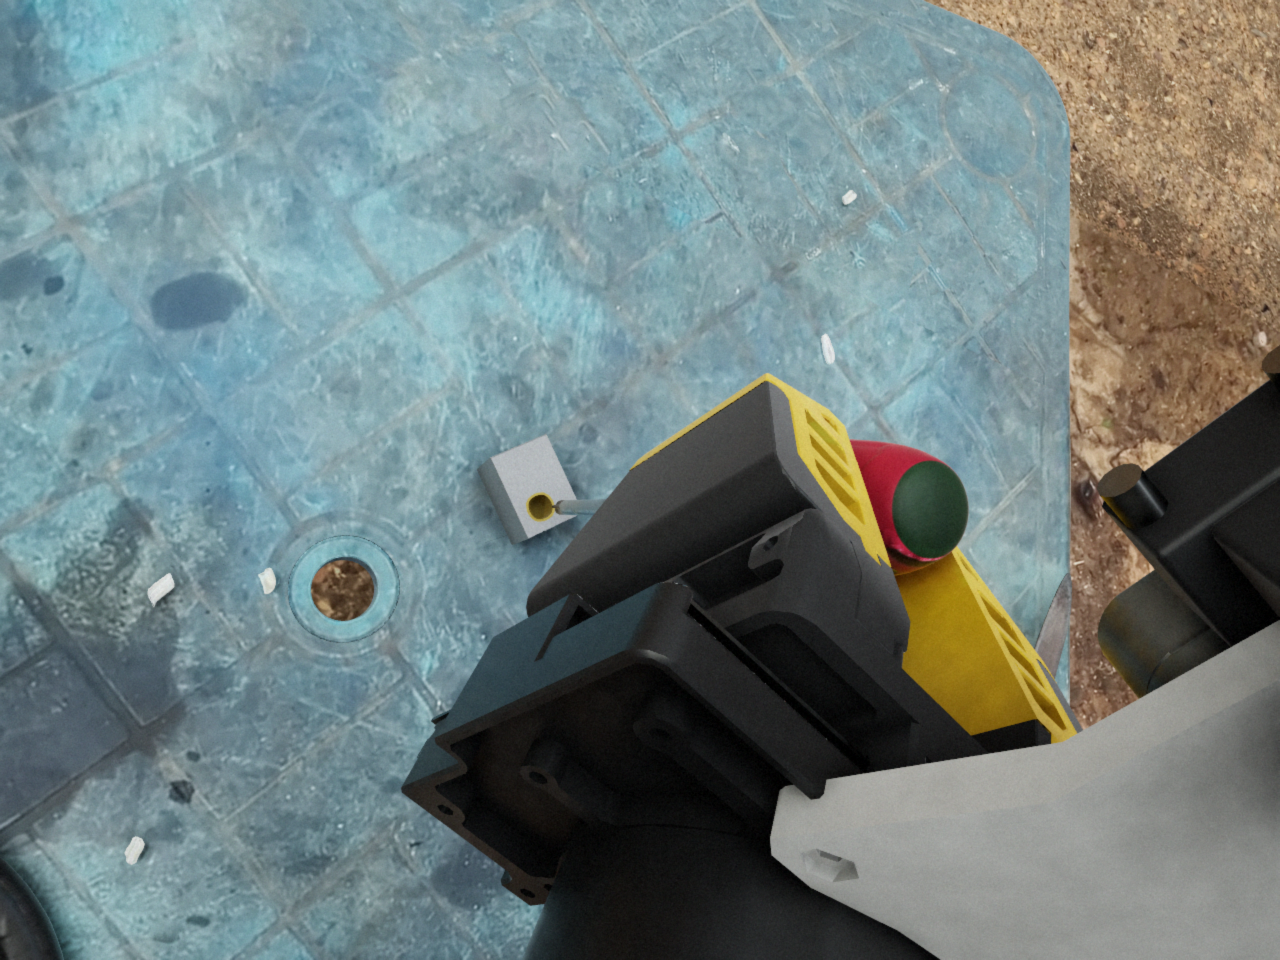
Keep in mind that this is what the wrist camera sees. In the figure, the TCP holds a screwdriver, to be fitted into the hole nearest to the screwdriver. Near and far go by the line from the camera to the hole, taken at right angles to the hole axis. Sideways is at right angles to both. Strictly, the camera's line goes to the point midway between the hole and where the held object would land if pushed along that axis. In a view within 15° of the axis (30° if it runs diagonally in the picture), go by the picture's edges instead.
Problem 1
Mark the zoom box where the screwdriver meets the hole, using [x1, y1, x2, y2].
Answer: [500, 460, 600, 560]
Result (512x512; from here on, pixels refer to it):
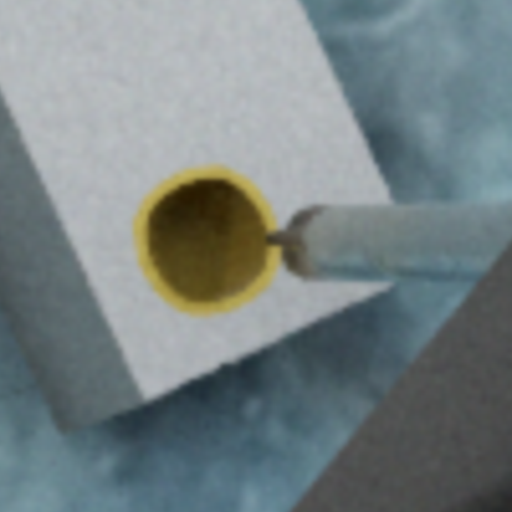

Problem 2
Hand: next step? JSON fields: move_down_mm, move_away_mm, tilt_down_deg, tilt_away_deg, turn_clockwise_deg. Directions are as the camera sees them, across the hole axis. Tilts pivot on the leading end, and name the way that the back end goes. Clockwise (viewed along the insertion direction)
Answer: {"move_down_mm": -2.8, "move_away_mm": -1.2, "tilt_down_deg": -8, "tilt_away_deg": 1, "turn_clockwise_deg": 0}

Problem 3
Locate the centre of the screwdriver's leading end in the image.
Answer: (284, 242)

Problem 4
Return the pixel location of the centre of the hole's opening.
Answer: (207, 240)

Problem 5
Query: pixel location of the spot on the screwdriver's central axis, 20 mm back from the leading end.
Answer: (368, 243)

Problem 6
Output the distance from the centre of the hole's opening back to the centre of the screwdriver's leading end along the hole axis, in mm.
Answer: 14.9 mm

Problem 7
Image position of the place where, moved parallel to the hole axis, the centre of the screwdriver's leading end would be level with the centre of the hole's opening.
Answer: (235, 265)
